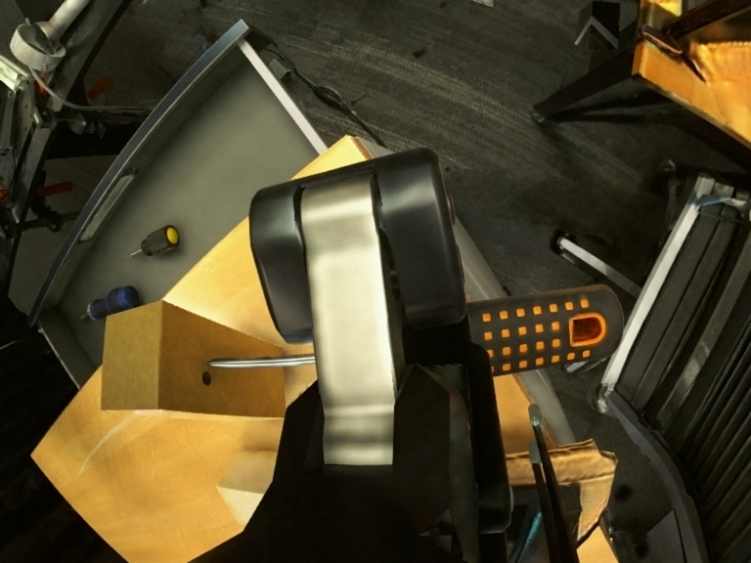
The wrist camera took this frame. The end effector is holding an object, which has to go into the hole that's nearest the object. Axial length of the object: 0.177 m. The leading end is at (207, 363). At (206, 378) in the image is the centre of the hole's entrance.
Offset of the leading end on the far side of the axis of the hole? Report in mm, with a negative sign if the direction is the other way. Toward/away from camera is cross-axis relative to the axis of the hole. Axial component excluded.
0.2

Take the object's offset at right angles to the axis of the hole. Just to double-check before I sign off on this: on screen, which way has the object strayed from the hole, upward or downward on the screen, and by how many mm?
Upward, 6.8 mm

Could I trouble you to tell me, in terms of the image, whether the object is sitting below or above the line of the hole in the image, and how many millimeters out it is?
Above, 6.8 mm

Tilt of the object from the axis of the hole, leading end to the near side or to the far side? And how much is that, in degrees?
5.3° to the near side

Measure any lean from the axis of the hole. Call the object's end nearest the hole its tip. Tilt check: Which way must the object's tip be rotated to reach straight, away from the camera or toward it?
The tip must be rotated 5.3° away from the camera.

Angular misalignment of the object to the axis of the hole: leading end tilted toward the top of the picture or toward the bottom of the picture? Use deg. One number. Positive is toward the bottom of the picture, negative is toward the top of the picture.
-3.8

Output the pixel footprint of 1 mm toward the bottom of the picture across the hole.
2.2

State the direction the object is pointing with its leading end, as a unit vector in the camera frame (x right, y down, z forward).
[-0.98, 0.13, 0.15]

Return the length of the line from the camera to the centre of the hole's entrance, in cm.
18.0 cm

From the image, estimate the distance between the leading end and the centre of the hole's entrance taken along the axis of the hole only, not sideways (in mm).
1.5

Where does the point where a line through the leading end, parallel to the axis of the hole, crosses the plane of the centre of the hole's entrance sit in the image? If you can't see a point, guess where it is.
(204, 363)
